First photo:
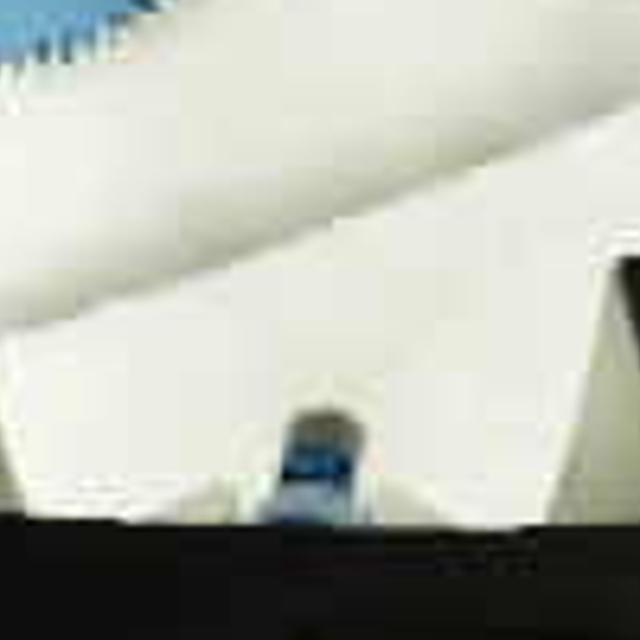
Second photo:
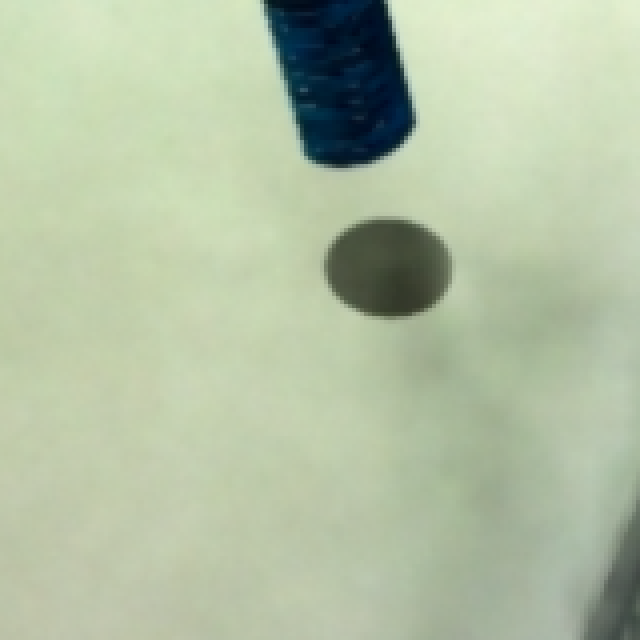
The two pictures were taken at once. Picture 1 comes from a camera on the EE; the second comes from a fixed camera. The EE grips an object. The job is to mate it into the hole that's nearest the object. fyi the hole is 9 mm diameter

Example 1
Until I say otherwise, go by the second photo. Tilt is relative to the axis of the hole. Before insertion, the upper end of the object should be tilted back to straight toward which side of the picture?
Right
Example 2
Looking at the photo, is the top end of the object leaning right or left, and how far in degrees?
Left, 13°
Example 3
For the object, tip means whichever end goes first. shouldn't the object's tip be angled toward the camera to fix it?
no
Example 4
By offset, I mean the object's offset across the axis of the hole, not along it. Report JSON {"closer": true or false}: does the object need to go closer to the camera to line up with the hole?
{"closer": true}
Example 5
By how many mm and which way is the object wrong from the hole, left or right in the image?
2.3 mm left
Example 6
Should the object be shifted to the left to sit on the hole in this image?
No
